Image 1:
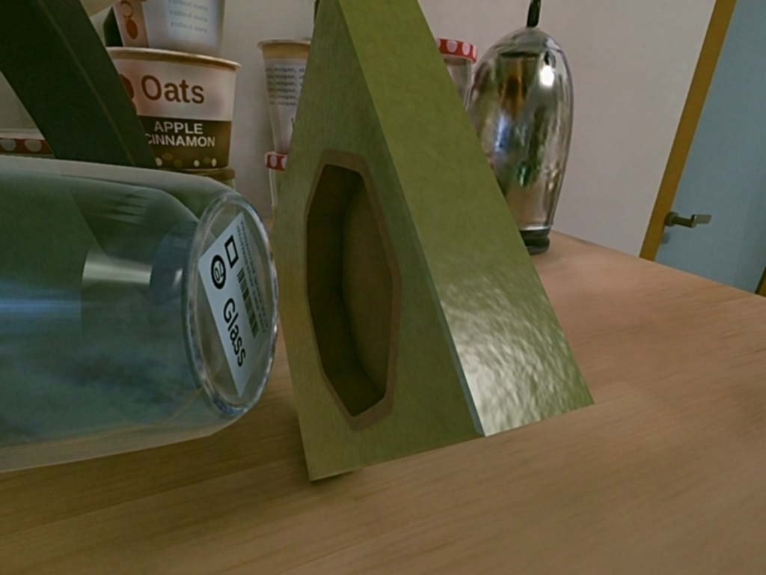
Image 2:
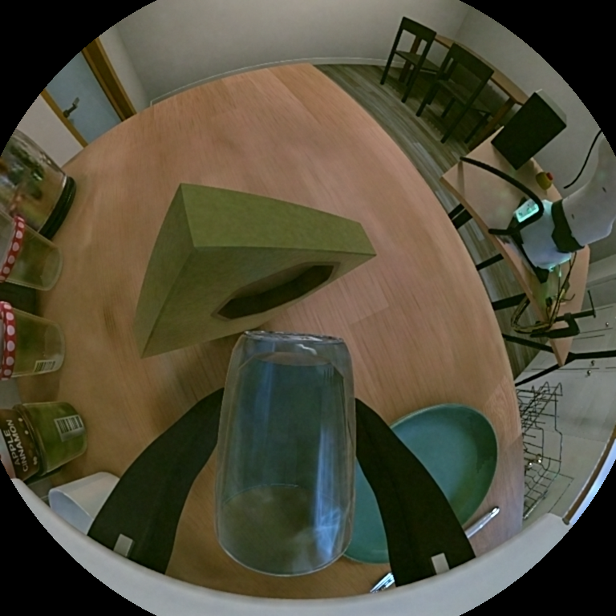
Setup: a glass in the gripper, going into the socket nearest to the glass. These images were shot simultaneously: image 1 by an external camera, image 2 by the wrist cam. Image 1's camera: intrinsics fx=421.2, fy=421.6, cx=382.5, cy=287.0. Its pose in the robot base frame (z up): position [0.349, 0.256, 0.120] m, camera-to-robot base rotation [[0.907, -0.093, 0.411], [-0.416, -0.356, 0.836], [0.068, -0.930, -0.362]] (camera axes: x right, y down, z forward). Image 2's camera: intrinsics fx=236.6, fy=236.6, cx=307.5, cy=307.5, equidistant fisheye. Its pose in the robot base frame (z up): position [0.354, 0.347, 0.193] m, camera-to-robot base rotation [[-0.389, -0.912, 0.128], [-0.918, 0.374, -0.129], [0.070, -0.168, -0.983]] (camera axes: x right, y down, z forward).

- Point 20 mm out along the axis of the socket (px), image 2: [293, 333]
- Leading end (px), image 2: [293, 334]
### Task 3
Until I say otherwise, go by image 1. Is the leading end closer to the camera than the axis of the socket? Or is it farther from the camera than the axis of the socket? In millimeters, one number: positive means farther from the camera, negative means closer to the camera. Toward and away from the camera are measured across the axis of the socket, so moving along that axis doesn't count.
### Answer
0.6
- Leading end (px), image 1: [247, 301]
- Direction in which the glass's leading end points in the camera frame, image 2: [0.07, -1.00, 0.05]
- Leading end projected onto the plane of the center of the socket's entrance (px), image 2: [276, 295]
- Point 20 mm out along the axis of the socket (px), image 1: [250, 299]
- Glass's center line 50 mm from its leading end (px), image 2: [287, 432]
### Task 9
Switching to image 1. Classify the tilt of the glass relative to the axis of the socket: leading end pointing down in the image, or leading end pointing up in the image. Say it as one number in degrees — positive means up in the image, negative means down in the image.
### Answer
-3
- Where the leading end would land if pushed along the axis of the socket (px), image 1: [337, 291]
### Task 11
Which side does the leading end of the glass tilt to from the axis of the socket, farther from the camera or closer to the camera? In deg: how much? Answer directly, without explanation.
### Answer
Closer, 27°
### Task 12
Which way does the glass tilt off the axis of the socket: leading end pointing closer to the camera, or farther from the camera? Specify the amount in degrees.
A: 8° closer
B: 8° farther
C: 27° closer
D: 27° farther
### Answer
C
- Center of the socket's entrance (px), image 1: [338, 290]
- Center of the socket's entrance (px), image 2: [277, 294]
